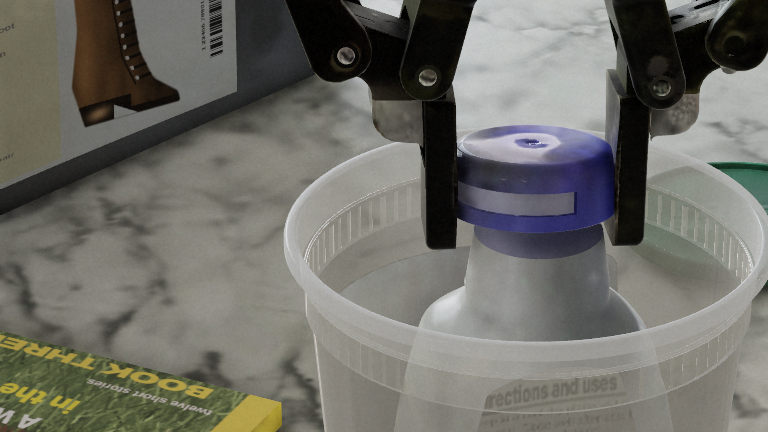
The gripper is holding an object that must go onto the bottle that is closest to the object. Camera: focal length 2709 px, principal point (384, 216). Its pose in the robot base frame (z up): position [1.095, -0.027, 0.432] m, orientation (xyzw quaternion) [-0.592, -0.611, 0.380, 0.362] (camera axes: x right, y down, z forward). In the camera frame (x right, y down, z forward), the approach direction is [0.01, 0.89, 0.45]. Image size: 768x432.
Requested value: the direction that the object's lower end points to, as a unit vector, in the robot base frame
[0.15, 0.00, -0.99]
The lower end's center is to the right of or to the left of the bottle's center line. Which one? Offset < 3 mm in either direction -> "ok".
ok
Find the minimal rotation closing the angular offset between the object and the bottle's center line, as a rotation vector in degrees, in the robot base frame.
[0, 9, 0]
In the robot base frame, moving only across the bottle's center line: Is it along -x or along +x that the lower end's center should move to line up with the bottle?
+x
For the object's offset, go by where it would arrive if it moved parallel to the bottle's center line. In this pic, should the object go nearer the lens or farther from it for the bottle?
Nearer
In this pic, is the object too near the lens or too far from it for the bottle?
Too far
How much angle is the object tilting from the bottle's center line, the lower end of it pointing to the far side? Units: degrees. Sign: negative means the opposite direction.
-9
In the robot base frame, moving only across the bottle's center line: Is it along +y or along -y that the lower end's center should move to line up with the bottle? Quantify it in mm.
+y, 1.7 mm
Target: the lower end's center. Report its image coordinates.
(531, 206)
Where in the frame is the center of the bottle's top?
(538, 229)
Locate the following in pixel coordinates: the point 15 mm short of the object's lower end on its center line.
(532, 145)
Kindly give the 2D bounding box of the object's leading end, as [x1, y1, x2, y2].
[446, 181, 616, 233]
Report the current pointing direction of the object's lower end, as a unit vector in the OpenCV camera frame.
[0.00, 0.95, 0.31]
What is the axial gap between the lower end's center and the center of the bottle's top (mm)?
3.6 mm
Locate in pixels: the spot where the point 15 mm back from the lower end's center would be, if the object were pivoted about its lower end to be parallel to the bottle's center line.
(532, 149)
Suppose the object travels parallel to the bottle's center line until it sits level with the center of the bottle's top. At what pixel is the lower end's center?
(531, 220)
